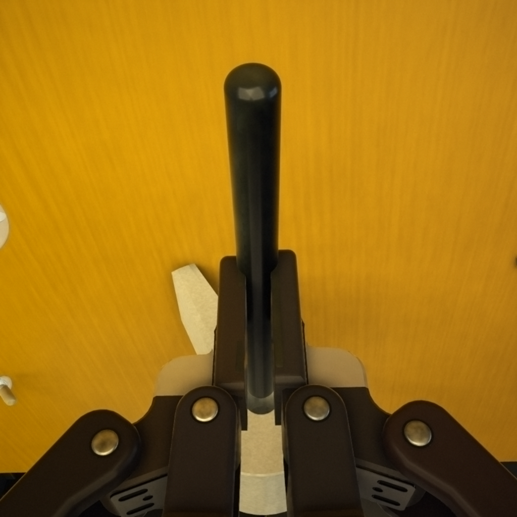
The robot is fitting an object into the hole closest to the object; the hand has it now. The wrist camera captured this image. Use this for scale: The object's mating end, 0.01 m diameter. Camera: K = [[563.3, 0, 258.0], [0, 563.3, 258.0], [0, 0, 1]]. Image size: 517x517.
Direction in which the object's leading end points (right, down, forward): [0.01, 0.61, 0.79]
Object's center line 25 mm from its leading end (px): (259, 352)
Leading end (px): (260, 387)
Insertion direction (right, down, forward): [0.03, 0.69, 0.72]
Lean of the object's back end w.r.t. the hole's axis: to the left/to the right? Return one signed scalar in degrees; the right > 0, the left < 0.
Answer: +0.6
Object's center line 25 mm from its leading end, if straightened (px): (258, 345)
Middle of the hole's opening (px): (261, 399)
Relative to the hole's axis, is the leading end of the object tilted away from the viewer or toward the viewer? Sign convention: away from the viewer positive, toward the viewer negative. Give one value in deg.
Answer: +6.3
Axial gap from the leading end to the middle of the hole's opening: 23 mm
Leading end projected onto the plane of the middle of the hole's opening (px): (262, 419)
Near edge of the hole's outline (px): (262, 414)
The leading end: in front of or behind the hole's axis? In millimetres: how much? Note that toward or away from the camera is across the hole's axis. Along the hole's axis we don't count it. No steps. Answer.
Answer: In front, 9 mm
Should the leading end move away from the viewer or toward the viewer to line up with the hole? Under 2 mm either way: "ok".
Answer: Away
